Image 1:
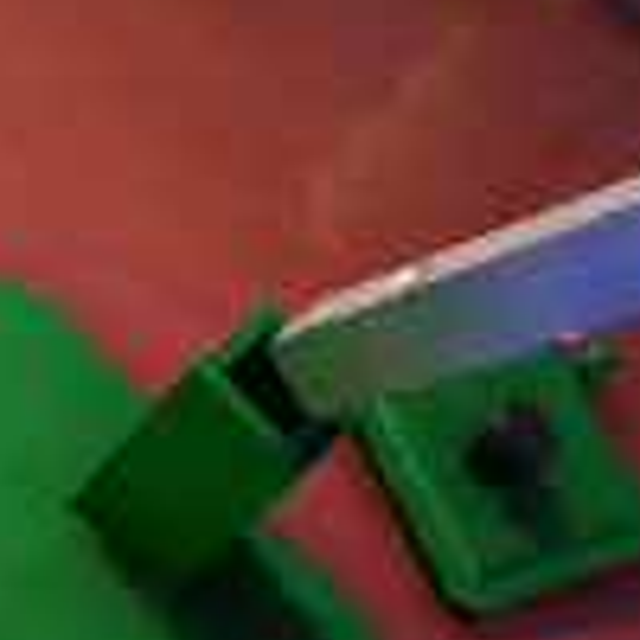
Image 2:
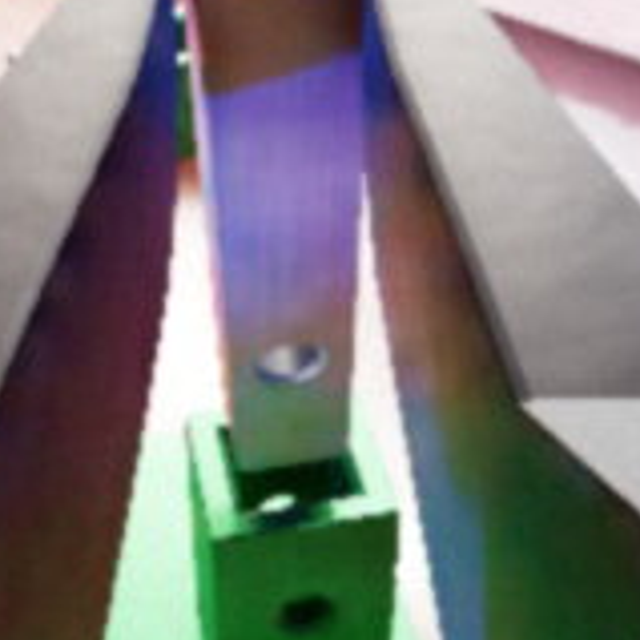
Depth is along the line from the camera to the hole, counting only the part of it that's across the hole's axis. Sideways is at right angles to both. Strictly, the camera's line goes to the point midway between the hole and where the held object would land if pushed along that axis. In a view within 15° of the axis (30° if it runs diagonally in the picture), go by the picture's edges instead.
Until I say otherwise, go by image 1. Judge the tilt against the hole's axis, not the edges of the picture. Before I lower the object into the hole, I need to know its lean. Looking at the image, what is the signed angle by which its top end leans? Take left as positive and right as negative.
-18.1°

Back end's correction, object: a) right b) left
b

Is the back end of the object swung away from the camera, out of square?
No

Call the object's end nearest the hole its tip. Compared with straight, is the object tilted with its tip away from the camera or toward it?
It's tilted with its tip away from the camera.

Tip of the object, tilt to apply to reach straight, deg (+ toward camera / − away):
4.3°
